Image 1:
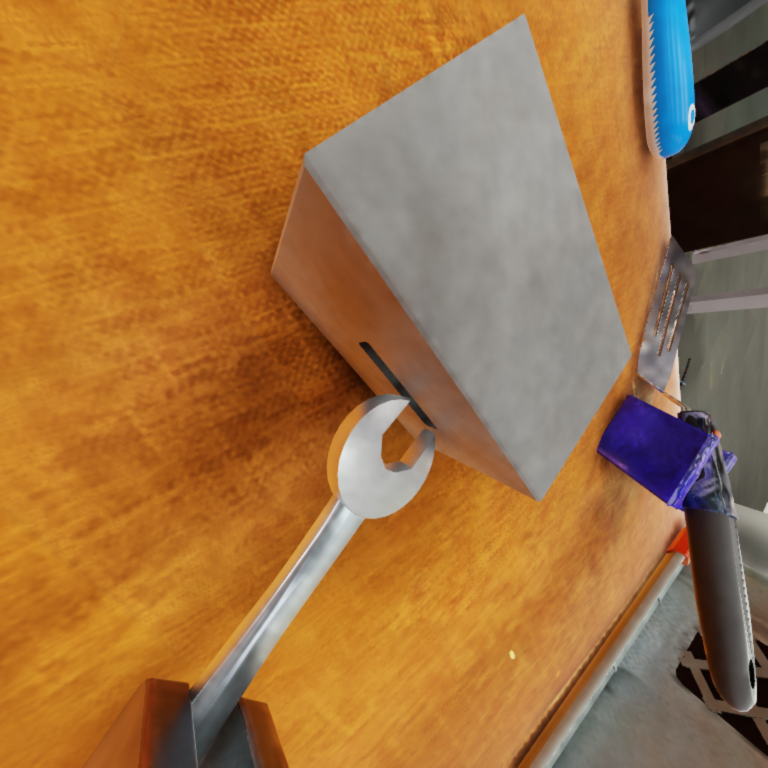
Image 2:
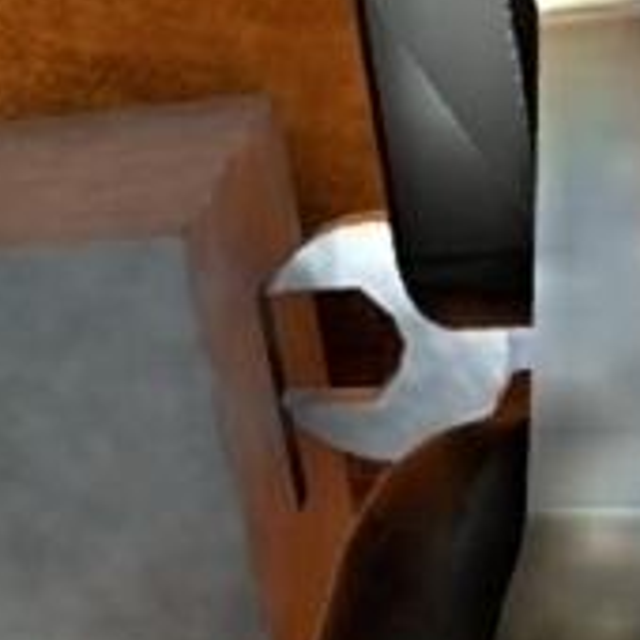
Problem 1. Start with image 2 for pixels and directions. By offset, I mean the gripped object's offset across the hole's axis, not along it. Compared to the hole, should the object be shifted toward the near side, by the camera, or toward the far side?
Toward the far side, 4.5 mm.

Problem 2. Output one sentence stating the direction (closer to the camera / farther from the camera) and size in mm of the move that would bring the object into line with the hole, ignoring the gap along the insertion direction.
Move it 4.5 mm farther from the camera.

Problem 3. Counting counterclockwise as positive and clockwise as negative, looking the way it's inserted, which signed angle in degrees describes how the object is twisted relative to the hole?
-9°

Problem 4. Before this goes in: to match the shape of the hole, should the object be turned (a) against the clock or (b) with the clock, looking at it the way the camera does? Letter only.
a

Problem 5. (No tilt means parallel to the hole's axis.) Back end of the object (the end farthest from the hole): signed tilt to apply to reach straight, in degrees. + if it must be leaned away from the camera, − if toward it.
5°

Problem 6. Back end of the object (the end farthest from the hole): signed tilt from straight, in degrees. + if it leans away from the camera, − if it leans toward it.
-5°

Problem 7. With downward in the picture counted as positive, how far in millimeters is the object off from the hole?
-6.1 mm
